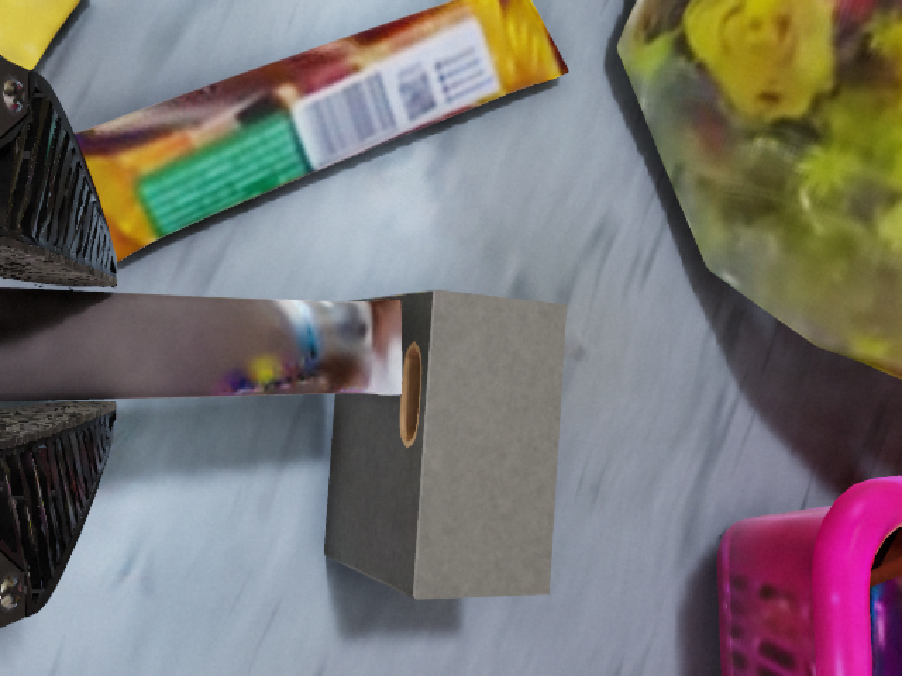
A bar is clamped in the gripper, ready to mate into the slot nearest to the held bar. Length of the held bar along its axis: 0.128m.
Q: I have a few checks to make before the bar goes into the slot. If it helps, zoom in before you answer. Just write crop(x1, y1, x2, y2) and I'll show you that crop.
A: crop(140, 140, 600, 600)
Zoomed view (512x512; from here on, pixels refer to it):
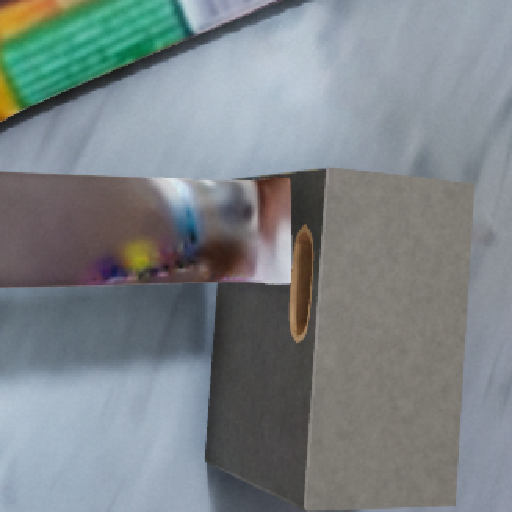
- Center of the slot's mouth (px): (301, 283)
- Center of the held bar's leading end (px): (290, 231)
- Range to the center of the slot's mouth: 25.4 cm
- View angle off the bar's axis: 53°
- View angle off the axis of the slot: 65°
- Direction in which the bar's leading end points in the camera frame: [0.77, 0.01, 0.64]
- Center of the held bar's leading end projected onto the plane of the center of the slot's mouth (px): (319, 233)
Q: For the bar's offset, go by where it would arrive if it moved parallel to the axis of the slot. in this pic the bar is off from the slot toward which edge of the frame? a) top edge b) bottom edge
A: a
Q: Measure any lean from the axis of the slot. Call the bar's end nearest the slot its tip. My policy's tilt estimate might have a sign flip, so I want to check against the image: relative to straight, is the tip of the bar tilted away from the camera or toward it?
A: The tip is tilted away from the camera.
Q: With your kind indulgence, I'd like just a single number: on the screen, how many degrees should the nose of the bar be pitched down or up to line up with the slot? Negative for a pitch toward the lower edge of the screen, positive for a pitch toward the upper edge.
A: -4°
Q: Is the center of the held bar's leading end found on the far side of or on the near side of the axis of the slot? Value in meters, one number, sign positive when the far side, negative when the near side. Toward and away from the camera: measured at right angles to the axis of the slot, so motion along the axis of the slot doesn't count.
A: -0.007
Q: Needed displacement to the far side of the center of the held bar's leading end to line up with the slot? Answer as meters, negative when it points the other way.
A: 0.007
